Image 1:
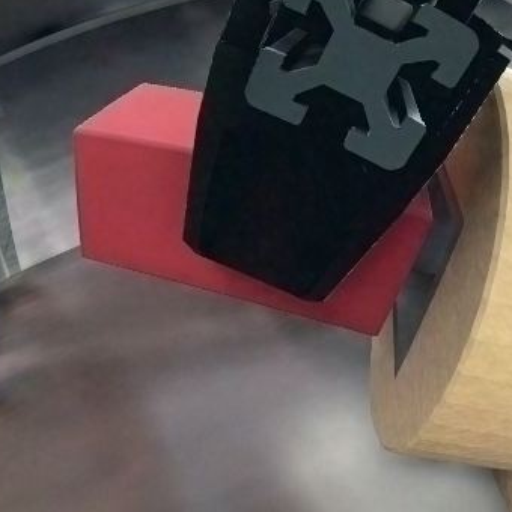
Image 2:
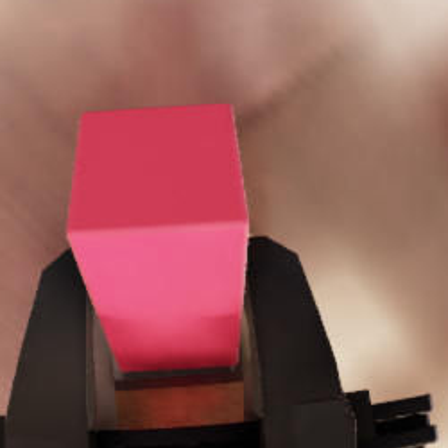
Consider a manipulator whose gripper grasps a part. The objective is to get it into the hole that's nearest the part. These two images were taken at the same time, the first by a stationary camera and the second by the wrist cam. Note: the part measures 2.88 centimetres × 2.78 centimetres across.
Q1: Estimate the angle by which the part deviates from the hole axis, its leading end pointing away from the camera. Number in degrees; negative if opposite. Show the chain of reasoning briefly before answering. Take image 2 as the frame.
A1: If it were straight, the part would be seen about 31° from end-on
It's seen about 26° from end-on
Its back end leans 31 - 26 = 5° closer to the camera, so its leading end points farther from the camera
Answer: 5
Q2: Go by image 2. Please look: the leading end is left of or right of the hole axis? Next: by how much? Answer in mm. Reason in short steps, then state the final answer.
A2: Leading end at x=176, y=320, hole at x=169, y=325
Gap along the axis ≈ 2.9 mm
Pushed straight in, it lands at x=177, y=326
Its miss has a component of 7.6 px right
Scale that way ≈ 3.88 px/mm
Offset = 7.6 / 3.88 = 2.0 mm
Answer: Right, 2.0 mm
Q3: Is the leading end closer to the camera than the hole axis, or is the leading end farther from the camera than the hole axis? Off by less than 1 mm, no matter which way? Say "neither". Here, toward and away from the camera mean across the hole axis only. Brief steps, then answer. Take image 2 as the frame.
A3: Image 2: leading end at x=176, y=320, hole at x=169, y=325
Image 1: leading end at x=403, y=240, hole at x=417, y=251
Let g be the gap along the axis, d the offset away from image 2's camera, and s the offset to the right in image 2
s ≈ 2.0 mm
In image 2 it looks 1.0 mm out along the axis: 0.51 g + 0.86 d - 0.01 s = 1.0
In image 1 it looks 3.2 mm out along the axis: 0.97 g + 0.1 d + 0.21 s = 3.2
Solving: g = 2.9 mm, d = -0.5 mm
Answer: neither
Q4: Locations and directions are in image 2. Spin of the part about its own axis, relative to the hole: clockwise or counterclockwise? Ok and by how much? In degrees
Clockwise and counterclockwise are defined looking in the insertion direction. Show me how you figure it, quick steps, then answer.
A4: Across its leading end, its midline runs from x=120, y=323 to x=232, y=316
Matched to the hole, that would run from x=120, y=324 to x=232, y=316
So it's rolled about 1° clockwise
Answer: Clockwise, 1 degree
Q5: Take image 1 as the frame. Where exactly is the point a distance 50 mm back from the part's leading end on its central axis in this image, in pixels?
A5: x=155, y=174
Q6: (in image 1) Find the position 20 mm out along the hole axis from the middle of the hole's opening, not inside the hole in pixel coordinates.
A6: x=315, y=229
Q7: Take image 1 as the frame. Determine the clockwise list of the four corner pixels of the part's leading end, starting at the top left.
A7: x=423, y=150, x=438, y=219, x=378, y=340, x=380, y=254
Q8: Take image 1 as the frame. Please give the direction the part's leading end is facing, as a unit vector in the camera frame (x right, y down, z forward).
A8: [0.96, 0.27, 0.02]
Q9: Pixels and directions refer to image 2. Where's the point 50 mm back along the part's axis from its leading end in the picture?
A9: x=159, y=199
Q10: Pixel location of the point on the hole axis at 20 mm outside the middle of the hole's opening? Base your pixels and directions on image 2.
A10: x=161, y=282
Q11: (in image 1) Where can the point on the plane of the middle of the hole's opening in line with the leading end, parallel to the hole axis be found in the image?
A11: x=417, y=244
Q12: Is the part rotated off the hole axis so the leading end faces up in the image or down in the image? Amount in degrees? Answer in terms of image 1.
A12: Down, 5 degrees
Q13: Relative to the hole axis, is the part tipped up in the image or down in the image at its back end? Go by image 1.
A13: Up
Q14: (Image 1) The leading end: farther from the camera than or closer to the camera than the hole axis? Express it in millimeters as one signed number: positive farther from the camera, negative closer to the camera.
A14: 1.6
